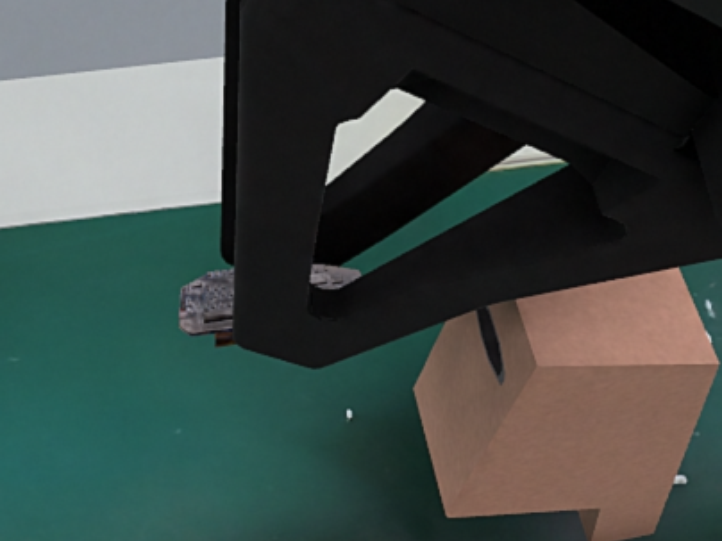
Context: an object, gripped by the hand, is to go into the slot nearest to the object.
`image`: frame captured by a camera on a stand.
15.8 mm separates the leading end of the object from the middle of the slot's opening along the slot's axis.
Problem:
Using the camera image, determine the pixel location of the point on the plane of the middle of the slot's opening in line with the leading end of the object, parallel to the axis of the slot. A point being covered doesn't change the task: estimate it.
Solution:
(459, 283)
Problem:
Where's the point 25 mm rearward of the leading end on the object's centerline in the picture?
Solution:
(199, 306)
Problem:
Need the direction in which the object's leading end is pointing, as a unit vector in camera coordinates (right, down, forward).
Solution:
[0.97, -0.16, 0.18]
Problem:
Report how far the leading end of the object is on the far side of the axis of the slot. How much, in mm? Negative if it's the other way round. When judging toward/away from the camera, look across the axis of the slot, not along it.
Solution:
11.4
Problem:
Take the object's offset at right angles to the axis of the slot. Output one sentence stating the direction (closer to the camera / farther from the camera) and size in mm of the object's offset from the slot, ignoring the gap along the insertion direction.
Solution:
The object is 11.4 mm farther from the camera.
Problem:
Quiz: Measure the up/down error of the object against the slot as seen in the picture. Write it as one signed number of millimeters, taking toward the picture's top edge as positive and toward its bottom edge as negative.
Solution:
+7.6 mm
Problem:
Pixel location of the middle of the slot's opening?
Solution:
(488, 333)
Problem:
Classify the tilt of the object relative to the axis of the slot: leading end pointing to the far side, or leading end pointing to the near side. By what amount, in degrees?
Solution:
near side, 9.3°
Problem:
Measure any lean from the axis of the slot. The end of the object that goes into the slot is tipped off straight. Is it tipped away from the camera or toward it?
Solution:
toward
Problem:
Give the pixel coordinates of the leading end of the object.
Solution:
(363, 282)
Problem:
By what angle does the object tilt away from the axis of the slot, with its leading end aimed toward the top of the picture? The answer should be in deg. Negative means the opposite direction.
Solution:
8.7
